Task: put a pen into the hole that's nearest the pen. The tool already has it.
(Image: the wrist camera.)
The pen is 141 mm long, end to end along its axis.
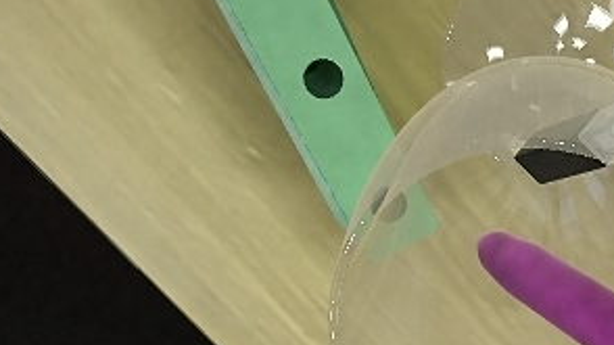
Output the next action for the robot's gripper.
Tilt the pen's tail end 3.0° to the left and 4.8° toward the bottom of the picture, pivoting on its leading end. Move the pen 4.4 mm to the right and 4.2 mm toward the bottom of the picture. Then slide it straight in.
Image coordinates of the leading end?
[482, 242]
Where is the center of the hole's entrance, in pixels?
[323, 78]
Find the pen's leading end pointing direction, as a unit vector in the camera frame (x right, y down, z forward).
[-0.48, -0.26, 0.84]
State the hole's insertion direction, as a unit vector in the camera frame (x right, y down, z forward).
[-0.43, -0.35, 0.83]
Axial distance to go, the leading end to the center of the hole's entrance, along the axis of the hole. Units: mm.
144.5 mm
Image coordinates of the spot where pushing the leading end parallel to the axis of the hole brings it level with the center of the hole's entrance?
[306, 66]
